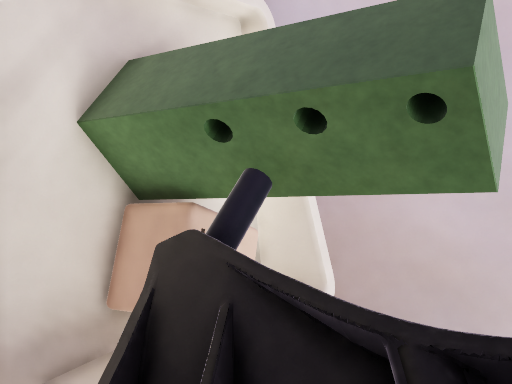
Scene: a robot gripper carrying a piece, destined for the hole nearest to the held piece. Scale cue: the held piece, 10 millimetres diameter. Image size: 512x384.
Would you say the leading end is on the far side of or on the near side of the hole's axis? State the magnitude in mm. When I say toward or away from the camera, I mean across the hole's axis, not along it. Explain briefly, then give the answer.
Leading end at (257, 179), hole at (310, 121)
Gap along the axis ≈ 26.7 mm
Pushed straight in, it lands at (285, 122)
Its miss has a component of 11.2 px to the far side
Scale that way ≈ 2.14 px/mm
Offset = 11.2 / 2.14 = 5.2 mm
So: far side, 5.2 mm
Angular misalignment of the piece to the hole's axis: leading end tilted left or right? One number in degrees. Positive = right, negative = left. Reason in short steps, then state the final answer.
Leading end at (257, 179)
20 mm back along its center line: (227, 230)
If it were straight, that would be at (232, 229)
The difference has a component of 4.7 px left
At about 3.51 px/mm, that's 4.7 / 3.51 = 1.3 mm
Its back end leans asin(1.3 / 20) = 4° that way, so its leading end points right
So: 4
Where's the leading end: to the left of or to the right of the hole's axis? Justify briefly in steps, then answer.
Leading end at (257, 179), hole at (310, 121)
Gap along the axis ≈ 26.7 mm
Pushed straight in, it lands at (285, 122)
Its miss has a component of 21.8 px left
Scale that way ≈ 3.02 px/mm
Offset = 21.8 / 3.02 = 7.2 mm
So: left
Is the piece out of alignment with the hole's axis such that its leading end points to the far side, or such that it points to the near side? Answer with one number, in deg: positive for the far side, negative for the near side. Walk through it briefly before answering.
Leading end at (257, 179)
20 mm back along its center line: (227, 230)
If it were straight, that would be at (232, 229)
The difference has a component of 3.4 px to the far side
At about 1.81 px/mm, that's 3.4 / 1.81 = 1.9 mm
Its back end leans asin(1.9 / 20) = 5° that way, so its leading end points to the near side
So: -5
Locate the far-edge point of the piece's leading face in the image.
(254, 186)
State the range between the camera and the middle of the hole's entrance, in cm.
17.4 cm
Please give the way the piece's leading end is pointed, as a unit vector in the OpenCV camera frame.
[0.43, -0.75, 0.50]
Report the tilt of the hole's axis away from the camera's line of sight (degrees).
45°
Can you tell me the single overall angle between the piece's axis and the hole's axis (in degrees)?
7°
